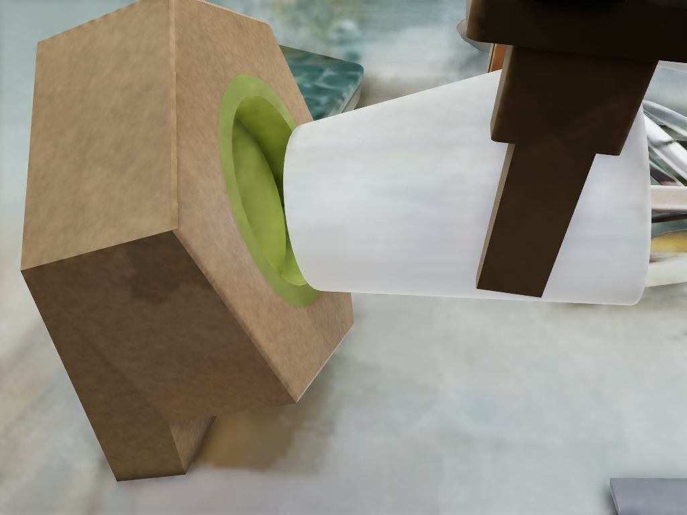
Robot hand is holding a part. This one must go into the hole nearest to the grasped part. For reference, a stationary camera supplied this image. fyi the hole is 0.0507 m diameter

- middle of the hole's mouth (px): (282, 190)
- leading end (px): (312, 208)
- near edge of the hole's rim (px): (240, 199)
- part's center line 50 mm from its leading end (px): (506, 187)
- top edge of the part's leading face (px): (301, 124)
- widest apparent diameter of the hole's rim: 197 px
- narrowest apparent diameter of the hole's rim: 73 px
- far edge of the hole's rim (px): (313, 184)
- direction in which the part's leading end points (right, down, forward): [-0.96, 0.08, 0.26]
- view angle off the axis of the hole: 68.2 degrees
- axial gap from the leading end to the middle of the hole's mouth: 5.7 mm
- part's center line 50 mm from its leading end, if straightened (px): (502, 159)
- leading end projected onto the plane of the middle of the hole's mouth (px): (292, 213)
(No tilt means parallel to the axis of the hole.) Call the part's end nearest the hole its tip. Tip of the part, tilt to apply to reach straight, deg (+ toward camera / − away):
-1.6°
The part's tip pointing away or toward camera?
toward
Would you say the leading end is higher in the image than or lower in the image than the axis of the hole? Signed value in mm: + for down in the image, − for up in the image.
+6.5
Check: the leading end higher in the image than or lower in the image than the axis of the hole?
lower
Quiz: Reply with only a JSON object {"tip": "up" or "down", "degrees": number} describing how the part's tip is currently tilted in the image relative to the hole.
{"tip": "up", "degrees": 7.9}
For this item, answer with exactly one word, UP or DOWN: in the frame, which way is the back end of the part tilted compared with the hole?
DOWN
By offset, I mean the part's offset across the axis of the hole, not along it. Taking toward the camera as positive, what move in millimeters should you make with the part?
3.0 mm
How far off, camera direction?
3.0 mm too far from the camera.
